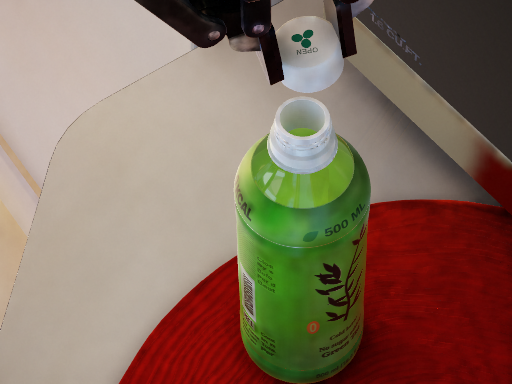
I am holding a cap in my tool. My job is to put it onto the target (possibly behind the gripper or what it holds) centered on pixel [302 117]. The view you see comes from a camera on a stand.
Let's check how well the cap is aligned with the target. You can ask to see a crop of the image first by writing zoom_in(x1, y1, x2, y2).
zoom_in(230, 20, 390, 180)
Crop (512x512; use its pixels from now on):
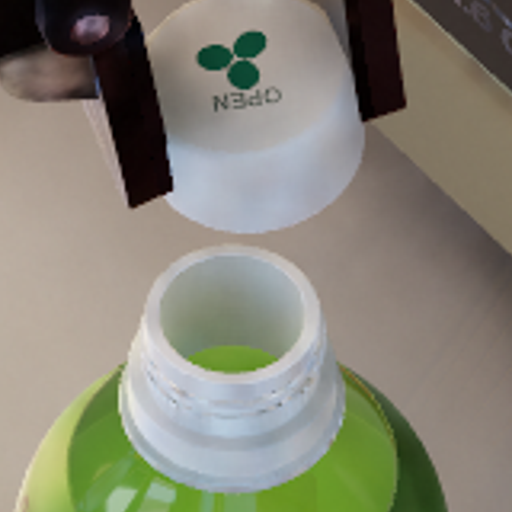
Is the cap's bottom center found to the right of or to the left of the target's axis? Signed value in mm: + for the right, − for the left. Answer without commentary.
3
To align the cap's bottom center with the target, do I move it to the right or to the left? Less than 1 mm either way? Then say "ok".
left
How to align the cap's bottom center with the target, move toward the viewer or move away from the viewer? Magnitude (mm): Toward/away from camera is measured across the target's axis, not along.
3 mm toward
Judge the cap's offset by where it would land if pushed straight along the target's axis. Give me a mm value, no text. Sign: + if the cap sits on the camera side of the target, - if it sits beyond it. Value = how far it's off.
-3
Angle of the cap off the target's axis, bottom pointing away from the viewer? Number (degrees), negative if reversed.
2
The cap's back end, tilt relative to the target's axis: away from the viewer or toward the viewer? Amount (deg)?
2° toward
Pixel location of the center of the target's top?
(232, 313)
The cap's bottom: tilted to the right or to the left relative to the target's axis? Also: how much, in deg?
7° right
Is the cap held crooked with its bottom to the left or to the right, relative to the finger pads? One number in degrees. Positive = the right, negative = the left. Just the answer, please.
0
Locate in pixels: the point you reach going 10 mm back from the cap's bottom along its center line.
(248, 103)
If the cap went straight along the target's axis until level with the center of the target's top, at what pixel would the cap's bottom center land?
(254, 295)
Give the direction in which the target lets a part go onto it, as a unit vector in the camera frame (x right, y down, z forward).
[0.02, 0.56, 0.83]
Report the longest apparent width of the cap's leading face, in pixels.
220
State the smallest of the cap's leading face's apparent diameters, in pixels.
176
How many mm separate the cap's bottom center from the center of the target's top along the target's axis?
34 mm
